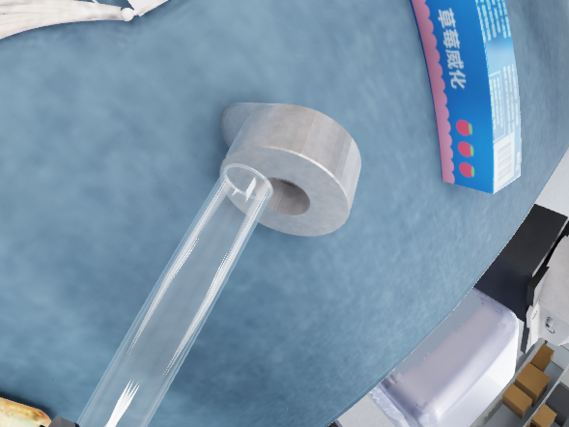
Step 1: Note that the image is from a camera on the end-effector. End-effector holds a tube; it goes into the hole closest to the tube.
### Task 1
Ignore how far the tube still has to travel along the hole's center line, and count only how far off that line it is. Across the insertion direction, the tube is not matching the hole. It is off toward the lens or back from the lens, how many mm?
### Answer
Toward the lens, 8 mm.

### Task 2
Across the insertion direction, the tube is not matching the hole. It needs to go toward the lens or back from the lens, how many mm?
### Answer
Back from the lens, 8 mm.

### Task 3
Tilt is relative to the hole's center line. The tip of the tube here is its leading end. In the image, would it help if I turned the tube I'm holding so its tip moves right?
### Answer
No

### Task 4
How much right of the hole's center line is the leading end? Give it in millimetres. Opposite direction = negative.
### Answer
-14

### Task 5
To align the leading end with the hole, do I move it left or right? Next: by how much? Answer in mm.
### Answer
right, 14 mm

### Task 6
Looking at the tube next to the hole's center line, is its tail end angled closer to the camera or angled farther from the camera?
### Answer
farther

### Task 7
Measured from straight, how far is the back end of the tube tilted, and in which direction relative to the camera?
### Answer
5°, away from the camera
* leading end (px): (248, 181)
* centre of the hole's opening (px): (282, 197)
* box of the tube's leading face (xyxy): [224, 162, 273, 198]
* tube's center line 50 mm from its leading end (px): (181, 299)
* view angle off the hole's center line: 56°
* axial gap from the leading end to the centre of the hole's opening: 5 mm
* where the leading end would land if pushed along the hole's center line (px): (253, 171)
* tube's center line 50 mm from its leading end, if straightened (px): (190, 301)
